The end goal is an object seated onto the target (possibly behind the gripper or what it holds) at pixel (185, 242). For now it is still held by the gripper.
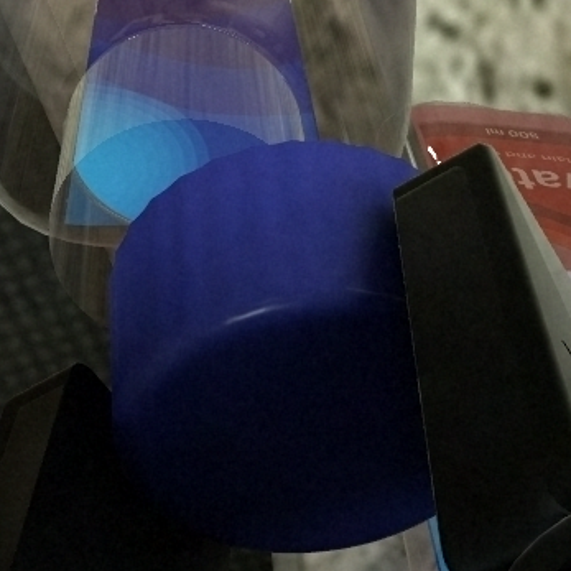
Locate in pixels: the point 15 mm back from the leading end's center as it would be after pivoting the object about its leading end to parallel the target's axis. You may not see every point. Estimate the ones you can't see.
(309, 408)

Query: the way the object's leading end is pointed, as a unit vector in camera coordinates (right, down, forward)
[-0.06, -0.69, 0.72]

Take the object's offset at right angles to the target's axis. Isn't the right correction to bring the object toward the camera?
No

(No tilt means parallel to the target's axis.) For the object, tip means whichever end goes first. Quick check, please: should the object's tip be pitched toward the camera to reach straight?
No

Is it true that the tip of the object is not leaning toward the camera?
No

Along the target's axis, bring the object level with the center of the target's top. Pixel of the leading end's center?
(282, 212)

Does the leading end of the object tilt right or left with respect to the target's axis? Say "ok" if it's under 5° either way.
ok

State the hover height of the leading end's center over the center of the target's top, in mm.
12.6 mm

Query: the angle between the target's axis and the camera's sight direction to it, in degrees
33°

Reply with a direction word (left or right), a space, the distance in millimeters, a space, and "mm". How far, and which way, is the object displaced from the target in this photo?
right 9.3 mm

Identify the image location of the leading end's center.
(293, 291)

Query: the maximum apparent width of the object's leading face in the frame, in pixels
370 px

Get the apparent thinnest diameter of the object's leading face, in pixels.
269 px

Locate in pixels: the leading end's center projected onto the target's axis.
(186, 322)

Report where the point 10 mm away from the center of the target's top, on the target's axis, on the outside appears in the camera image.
(185, 304)
